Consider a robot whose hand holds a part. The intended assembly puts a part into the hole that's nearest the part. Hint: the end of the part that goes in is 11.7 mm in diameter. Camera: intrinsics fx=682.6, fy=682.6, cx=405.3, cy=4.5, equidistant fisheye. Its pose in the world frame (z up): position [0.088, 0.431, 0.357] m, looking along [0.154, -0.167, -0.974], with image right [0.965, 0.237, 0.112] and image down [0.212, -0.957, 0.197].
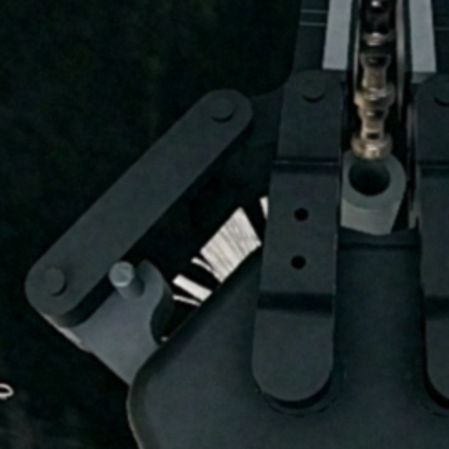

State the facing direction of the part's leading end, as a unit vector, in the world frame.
[0.20, -0.96, -0.19]
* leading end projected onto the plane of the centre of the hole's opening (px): (369, 161)
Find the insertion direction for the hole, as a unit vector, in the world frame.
[0.09, -0.82, -0.56]
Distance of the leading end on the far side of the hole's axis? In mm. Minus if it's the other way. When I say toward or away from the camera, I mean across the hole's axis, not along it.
5
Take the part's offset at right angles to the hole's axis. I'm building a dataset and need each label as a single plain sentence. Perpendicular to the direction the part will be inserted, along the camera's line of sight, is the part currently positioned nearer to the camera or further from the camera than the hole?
It is positioned further from the camera.
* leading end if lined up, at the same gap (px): (372, 166)
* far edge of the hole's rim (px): (373, 159)
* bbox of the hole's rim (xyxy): [348, 159, 390, 195]
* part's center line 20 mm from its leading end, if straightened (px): (381, 110)
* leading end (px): (371, 150)
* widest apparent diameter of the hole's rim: 43 px
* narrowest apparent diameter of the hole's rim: 36 px
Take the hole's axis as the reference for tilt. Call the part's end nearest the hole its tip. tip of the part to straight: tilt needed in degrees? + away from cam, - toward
+22°
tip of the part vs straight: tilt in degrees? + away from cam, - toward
-22°
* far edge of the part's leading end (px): (375, 139)
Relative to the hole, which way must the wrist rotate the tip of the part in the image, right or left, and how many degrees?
Left, 10 degrees
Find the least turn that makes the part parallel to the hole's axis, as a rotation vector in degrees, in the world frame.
[23, 6, -5]
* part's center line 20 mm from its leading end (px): (374, 89)
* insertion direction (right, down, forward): [-0.17, 0.70, 0.70]
